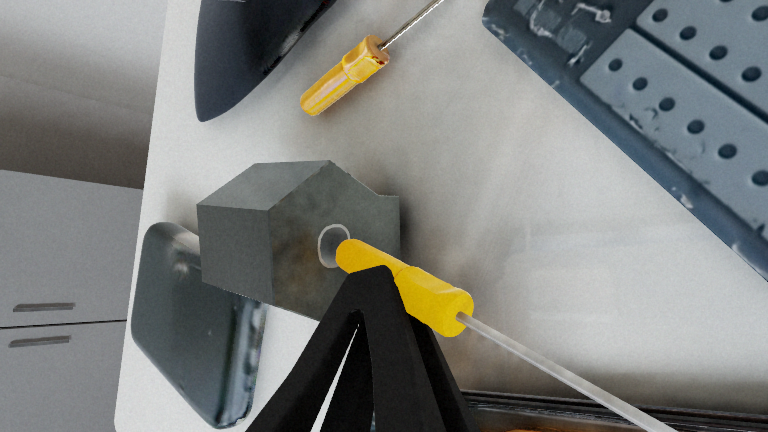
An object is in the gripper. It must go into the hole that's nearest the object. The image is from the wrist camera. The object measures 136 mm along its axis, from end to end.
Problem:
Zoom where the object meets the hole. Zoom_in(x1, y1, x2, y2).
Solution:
zoom_in(230, 130, 430, 330)
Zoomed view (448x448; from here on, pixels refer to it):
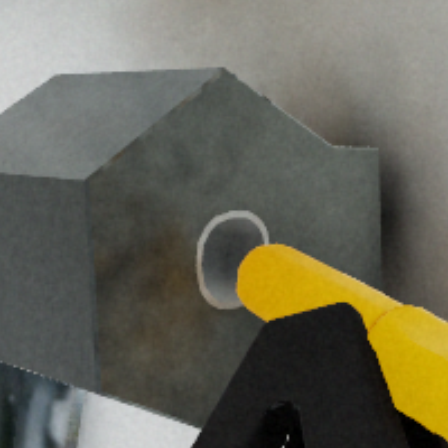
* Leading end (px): [259, 273]
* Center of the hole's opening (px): [234, 259]
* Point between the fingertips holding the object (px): [338, 334]
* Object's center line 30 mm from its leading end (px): [391, 346]
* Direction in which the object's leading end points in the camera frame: [-0.64, -0.27, 0.72]
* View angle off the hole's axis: 42°
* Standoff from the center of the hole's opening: 6.7 mm
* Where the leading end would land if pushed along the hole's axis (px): [231, 268]
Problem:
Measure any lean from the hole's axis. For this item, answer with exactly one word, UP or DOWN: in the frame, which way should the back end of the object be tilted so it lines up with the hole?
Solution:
UP
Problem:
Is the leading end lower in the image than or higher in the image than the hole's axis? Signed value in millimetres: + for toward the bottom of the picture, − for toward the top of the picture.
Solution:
+1.5
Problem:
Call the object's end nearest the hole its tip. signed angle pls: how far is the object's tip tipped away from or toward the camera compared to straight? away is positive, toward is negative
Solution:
+4°
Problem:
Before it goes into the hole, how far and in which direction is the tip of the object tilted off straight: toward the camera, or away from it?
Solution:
4° away from the camera
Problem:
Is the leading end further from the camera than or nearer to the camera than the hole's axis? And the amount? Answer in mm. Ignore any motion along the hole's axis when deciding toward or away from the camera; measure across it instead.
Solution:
Nearer, 0.4 mm
